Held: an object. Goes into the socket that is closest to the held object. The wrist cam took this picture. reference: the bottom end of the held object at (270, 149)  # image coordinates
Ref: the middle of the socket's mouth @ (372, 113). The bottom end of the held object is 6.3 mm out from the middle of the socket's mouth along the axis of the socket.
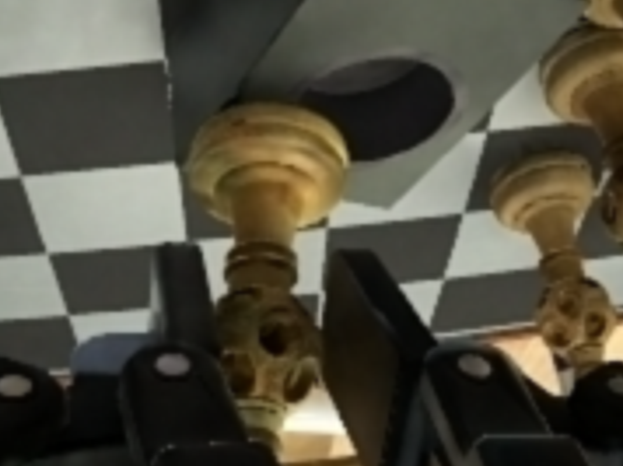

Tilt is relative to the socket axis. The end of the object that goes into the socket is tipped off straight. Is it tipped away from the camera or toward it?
away

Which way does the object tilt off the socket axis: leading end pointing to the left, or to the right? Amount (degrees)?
9 deg right

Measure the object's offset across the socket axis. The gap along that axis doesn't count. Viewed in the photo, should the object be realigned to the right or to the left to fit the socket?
Right

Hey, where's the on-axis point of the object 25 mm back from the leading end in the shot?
(262, 266)

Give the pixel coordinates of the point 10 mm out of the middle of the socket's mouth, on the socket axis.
(381, 157)

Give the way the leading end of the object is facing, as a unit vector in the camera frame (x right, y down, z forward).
[0.14, -0.77, 0.63]

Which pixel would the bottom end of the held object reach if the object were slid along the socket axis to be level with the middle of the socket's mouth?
(266, 121)

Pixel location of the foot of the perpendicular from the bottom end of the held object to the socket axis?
(378, 140)
